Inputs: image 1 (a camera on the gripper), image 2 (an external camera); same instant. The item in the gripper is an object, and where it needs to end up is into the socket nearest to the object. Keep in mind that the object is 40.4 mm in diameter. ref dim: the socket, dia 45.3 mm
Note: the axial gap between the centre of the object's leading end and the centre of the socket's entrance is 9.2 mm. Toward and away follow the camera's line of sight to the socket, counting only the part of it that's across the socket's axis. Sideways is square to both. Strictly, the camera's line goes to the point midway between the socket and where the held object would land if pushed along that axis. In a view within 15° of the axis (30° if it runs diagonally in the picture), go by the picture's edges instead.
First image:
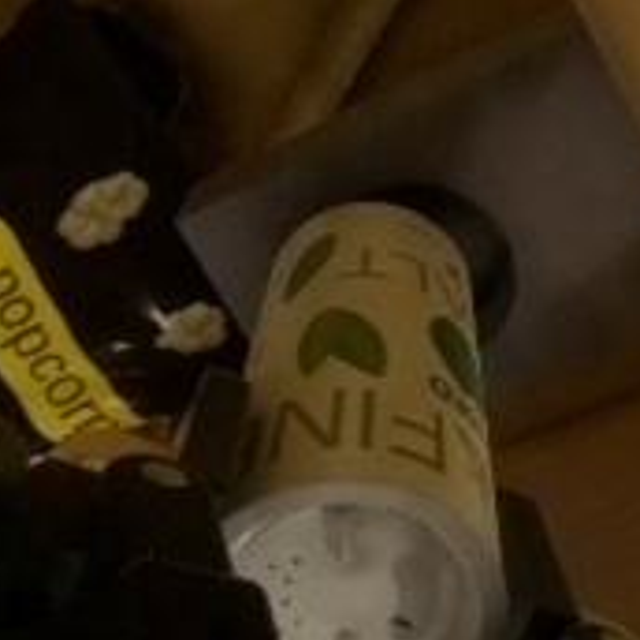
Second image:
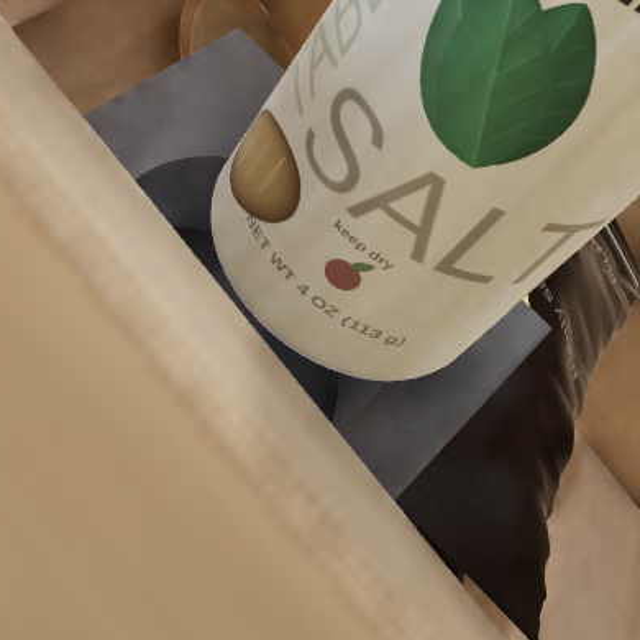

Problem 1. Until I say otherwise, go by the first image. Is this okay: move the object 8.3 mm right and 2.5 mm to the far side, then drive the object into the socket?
Yes. It's already straight, so go ahead.
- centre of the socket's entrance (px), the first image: (411, 284)
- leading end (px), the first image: (371, 291)
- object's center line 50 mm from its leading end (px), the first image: (360, 428)
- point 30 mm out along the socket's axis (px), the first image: (413, 351)
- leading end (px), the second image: (340, 257)
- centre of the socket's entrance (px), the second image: (254, 284)
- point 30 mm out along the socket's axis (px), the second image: (359, 151)
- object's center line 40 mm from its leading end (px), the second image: (518, 52)
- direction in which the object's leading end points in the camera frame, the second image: [-0.33, 0.52, 0.79]
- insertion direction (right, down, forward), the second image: [-0.32, 0.50, 0.80]
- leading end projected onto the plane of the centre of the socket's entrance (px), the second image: (310, 293)
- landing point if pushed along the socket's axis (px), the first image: (372, 273)
